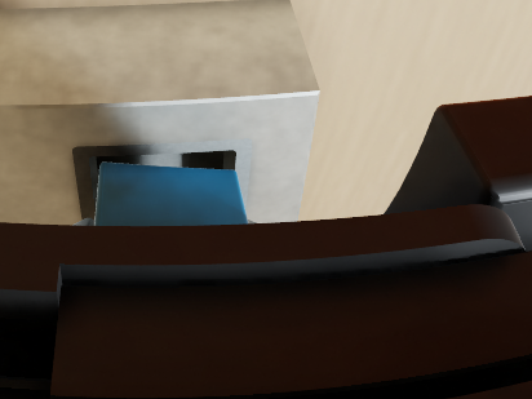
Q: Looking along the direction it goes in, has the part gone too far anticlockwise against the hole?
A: No

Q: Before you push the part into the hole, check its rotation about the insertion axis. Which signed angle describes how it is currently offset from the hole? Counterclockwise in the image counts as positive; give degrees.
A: -7°

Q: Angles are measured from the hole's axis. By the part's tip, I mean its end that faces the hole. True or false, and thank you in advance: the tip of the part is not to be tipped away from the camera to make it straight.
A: True

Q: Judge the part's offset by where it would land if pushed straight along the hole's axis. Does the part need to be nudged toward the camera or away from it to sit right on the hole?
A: Away from it

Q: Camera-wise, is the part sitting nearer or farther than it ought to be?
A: nearer
